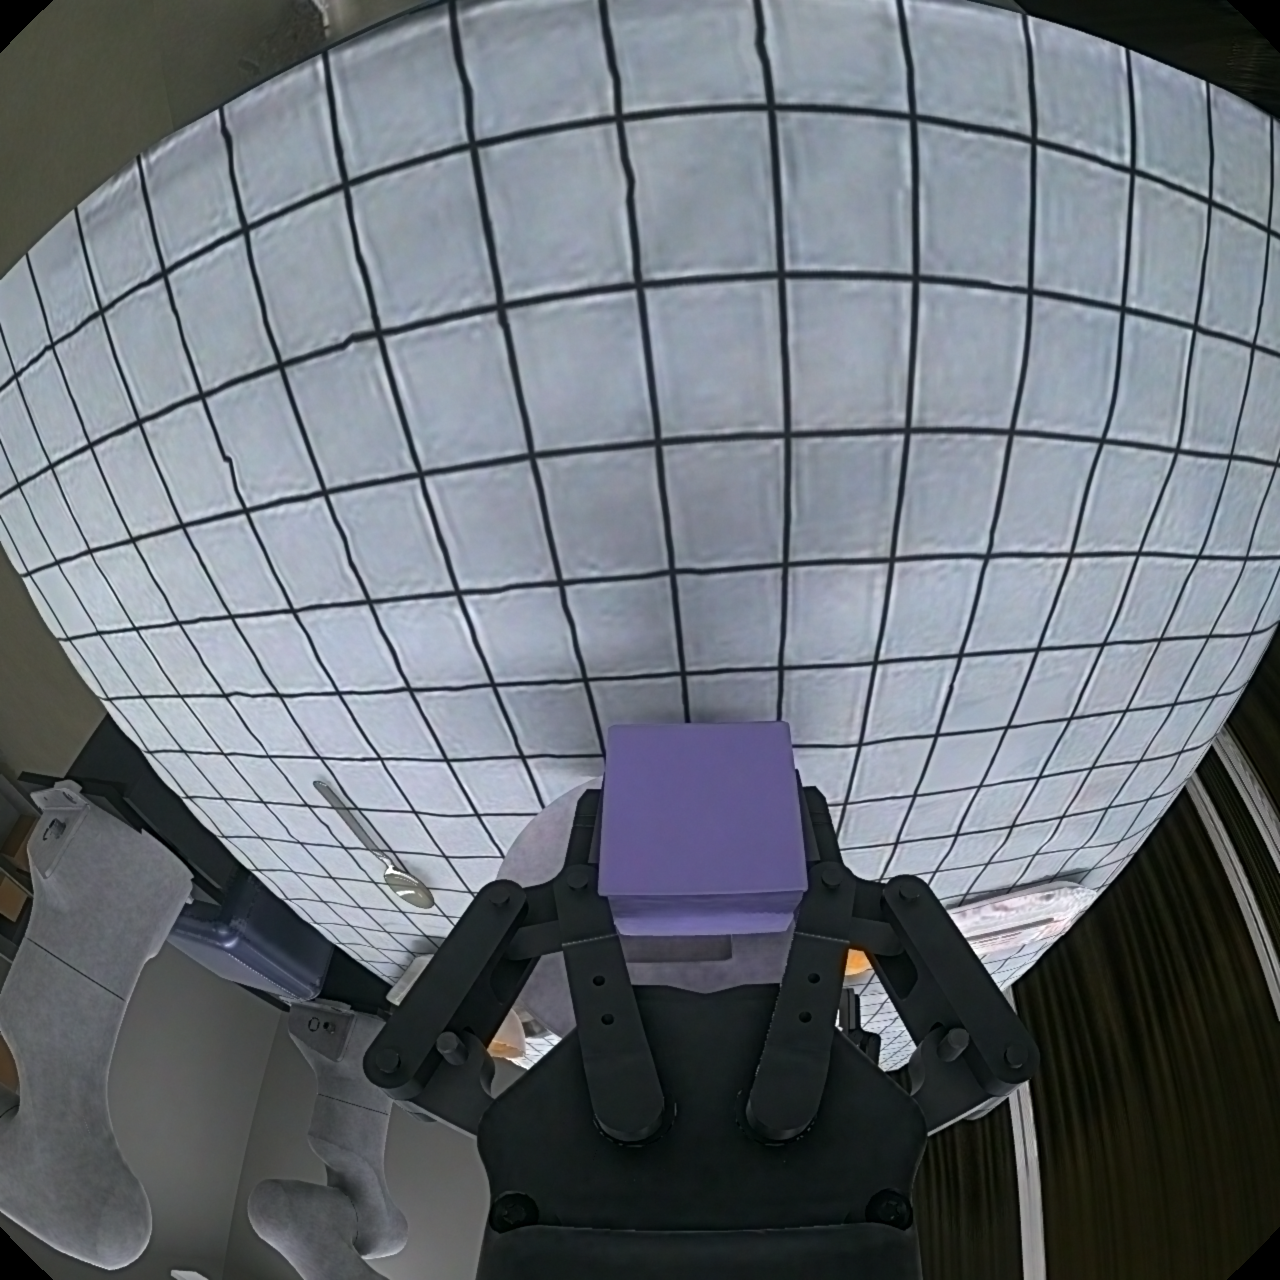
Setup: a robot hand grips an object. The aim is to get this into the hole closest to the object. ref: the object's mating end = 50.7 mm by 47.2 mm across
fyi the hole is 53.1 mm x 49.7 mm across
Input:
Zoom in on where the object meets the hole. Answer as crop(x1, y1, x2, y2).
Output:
crop(490, 620, 960, 1090)
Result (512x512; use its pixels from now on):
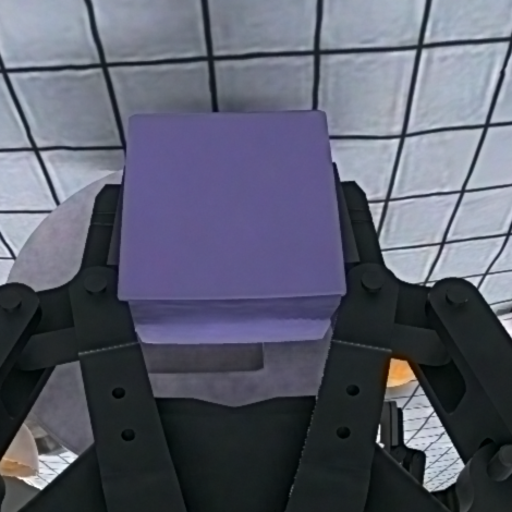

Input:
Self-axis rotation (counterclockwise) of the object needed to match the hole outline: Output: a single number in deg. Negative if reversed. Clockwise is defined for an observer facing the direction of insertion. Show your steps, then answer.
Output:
Across its leading end, its midline runs from (144, 267) to (317, 263)
Matched to the hole, that would run from (144, 267) to (317, 263)
So it's rolled about 0°
So: 0

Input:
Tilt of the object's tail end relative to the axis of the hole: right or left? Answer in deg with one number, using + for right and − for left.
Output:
2

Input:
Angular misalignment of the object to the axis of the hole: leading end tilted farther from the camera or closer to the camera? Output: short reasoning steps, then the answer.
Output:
If it were straight, the object would be seen about 29° from end-on
It's seen about 19° from end-on
Its tail end leans 29 - 19 = 10° closer to the camera, so its leading end points farther from the camera
So: Farther

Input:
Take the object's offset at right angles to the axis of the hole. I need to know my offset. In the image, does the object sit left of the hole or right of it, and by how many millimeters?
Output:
Right of it, 18.0 mm

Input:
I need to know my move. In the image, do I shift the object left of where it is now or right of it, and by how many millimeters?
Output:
Left of it, 18.0 mm
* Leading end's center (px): (231, 266)
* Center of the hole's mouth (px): (176, 299)
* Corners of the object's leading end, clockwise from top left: (147, 196), (311, 192), (323, 340), (141, 344)
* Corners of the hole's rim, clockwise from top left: (100, 235), (258, 229), (264, 370), (84, 371)
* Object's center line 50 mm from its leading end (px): (234, 196)
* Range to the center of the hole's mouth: 20.8 cm
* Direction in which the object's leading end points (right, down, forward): [0.08, 0.64, 0.76]
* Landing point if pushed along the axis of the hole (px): (233, 290)
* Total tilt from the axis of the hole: 11 deg
